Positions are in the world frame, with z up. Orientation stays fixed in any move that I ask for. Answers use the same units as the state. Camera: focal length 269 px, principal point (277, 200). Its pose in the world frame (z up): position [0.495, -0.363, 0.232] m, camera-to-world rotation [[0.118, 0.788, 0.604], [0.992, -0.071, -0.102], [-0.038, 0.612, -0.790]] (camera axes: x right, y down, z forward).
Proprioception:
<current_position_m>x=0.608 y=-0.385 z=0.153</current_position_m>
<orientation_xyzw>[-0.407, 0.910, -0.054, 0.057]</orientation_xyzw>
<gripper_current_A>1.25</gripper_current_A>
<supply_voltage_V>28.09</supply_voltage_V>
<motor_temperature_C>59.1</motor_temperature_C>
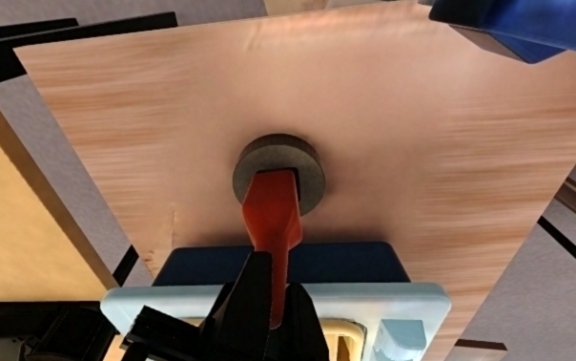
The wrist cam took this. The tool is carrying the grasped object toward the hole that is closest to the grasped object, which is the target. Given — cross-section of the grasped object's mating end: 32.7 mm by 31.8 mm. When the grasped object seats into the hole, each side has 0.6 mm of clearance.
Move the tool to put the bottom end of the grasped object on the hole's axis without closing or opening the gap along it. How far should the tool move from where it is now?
x=0.003 y=0.002 z=0.000
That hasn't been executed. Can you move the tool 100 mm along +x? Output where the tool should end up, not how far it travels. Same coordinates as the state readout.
x=0.708 y=-0.385 z=0.153
